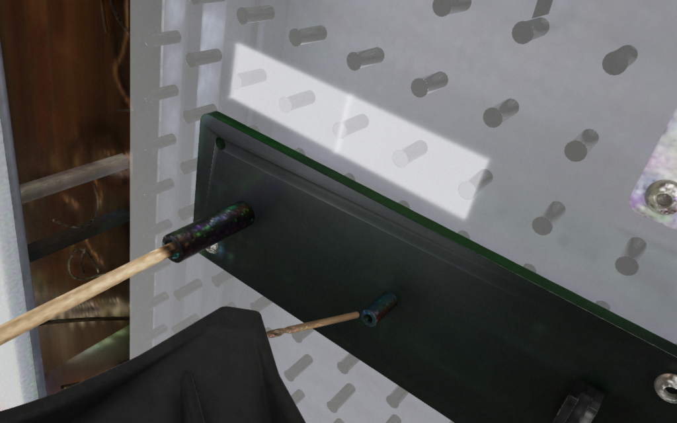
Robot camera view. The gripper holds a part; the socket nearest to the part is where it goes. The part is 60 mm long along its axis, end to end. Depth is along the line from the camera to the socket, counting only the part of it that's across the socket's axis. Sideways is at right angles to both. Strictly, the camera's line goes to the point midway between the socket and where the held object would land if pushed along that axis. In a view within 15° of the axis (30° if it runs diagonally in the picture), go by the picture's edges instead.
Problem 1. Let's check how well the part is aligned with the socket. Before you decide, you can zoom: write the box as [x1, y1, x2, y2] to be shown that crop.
[270, 280, 390, 400]
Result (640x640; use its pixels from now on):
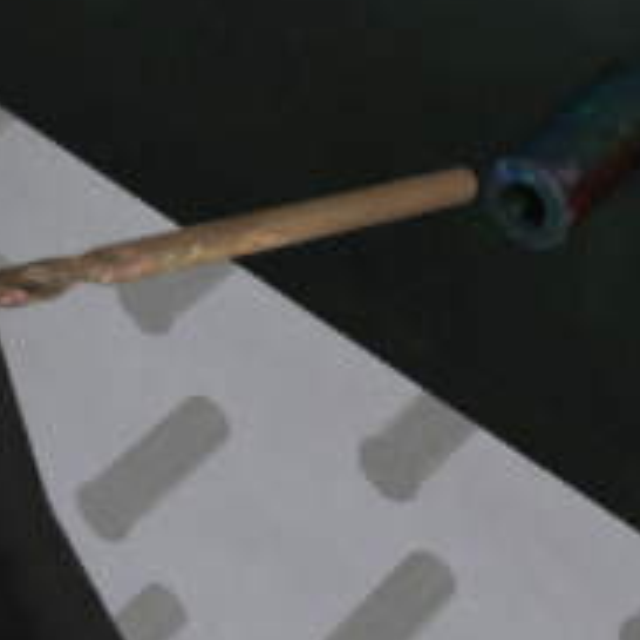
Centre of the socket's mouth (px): (523, 205)
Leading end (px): (466, 184)
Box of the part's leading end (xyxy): [453, 166, 479, 201]
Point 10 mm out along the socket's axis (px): (437, 282)
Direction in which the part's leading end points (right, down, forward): [0.72, -0.04, 0.69]
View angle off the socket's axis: 45.3 deg
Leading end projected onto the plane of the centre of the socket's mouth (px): (481, 171)
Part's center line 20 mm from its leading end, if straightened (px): (282, 343)

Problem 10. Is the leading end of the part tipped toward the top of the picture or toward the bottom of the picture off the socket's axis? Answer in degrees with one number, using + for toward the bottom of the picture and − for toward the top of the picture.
19.4

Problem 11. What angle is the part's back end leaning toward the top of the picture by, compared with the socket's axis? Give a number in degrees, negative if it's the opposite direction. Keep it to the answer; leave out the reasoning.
19.4

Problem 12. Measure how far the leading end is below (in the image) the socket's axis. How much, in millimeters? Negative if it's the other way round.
-3

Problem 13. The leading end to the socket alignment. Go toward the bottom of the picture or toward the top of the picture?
Down
